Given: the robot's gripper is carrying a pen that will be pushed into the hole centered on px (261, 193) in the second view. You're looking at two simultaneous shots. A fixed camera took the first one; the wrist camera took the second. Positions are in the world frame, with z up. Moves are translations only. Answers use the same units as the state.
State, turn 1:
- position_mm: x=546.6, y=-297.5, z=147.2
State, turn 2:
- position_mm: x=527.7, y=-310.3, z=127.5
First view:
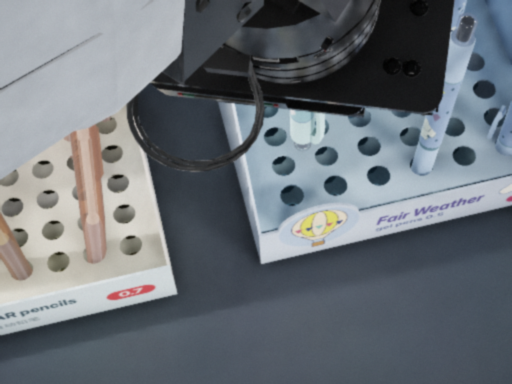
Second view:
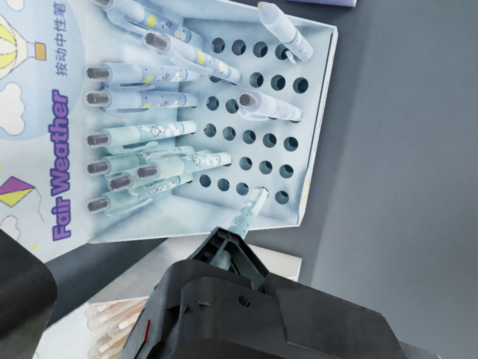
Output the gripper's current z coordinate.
127.5
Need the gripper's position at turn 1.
x=546.6, y=-297.5, z=147.2
